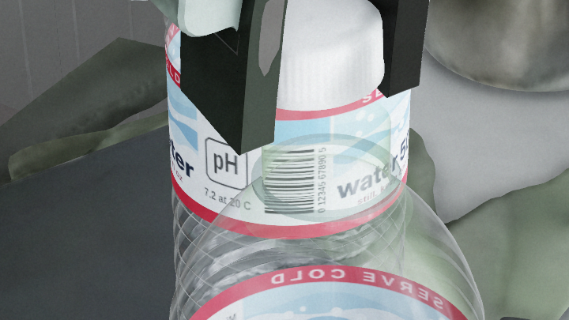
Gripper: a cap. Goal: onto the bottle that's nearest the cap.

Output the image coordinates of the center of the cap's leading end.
(308, 71)

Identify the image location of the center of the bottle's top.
(326, 172)

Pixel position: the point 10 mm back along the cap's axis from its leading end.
(307, 23)

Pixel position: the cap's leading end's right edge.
(384, 69)

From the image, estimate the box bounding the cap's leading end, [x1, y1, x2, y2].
[234, 35, 383, 110]

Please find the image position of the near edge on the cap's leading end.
(309, 110)

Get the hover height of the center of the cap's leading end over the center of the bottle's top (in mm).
20.5

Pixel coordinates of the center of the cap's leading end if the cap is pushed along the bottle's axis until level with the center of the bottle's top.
(310, 165)

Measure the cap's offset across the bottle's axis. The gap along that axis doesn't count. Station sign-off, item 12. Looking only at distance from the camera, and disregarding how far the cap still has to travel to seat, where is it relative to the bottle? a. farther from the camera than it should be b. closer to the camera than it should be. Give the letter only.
a

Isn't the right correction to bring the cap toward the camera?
Yes

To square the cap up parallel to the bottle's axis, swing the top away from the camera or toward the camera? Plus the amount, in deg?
1° toward

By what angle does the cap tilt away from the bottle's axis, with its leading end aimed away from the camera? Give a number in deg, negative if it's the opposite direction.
-1

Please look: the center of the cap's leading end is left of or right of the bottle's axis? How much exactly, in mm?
3.0 mm left

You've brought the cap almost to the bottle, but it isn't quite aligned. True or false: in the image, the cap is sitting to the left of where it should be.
True

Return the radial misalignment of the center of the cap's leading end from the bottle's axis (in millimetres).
3.9
